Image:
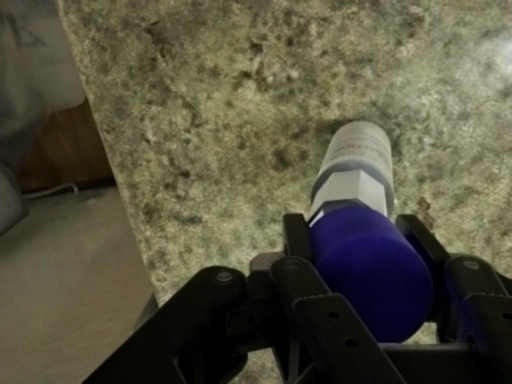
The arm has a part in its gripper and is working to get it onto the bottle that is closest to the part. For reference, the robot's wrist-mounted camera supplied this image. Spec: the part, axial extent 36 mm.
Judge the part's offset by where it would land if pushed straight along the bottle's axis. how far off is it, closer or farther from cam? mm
farther, 3.6 mm

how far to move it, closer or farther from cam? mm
closer, 3.6 mm

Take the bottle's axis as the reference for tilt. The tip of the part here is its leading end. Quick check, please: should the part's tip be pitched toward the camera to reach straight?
Yes

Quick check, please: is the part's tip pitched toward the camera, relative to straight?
No

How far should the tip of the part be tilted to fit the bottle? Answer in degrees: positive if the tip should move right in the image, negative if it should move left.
+13°

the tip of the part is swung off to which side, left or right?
left

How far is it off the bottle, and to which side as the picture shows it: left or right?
2.9 mm to the right

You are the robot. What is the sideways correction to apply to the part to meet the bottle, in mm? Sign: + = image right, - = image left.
-2.9 mm
